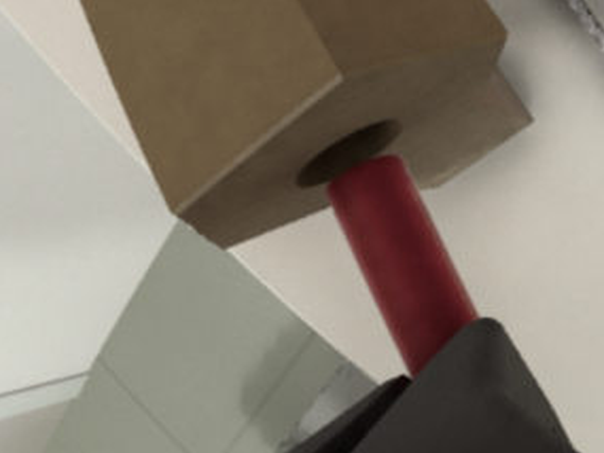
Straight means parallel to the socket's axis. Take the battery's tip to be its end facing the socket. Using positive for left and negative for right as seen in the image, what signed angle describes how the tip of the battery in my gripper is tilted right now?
-6°
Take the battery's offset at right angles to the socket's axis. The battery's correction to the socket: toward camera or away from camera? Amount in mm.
Away from camera, 1.9 mm.
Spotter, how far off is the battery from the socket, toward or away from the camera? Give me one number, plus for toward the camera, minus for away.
+1.9 mm
